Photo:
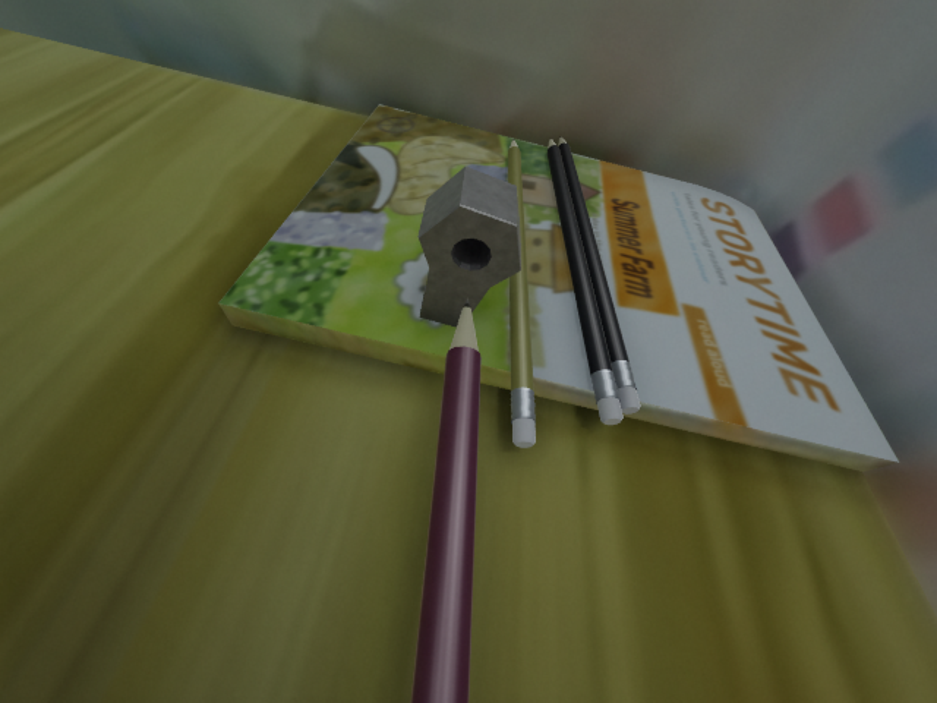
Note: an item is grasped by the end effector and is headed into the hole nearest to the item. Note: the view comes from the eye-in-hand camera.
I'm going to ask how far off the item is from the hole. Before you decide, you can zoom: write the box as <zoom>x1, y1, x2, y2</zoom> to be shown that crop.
<zoom>330, 160, 610, 440</zoom>
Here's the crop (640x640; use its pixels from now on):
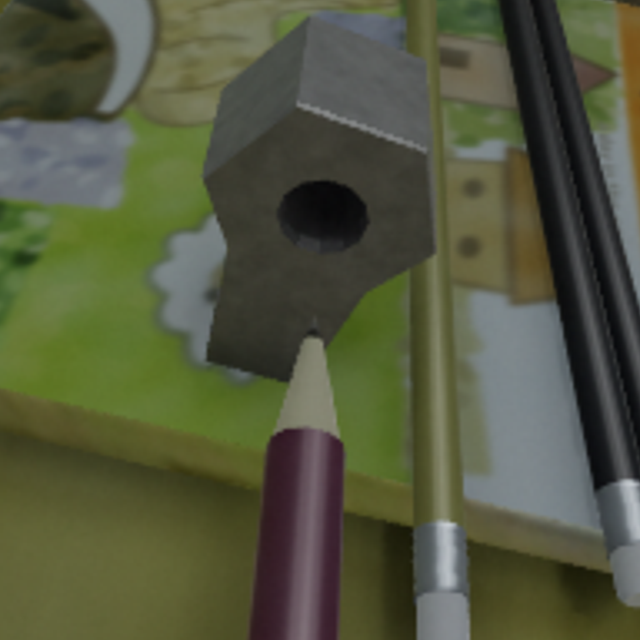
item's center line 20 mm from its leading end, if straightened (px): (299, 475)
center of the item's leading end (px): (314, 314)
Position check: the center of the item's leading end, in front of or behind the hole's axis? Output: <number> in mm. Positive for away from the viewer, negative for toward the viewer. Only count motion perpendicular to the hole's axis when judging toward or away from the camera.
-3.7
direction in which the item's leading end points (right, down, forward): [0.05, -0.83, 0.56]
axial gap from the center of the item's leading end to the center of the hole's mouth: 19.6 mm
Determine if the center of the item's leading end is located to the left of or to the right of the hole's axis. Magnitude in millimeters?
0.2 mm right
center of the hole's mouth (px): (322, 218)
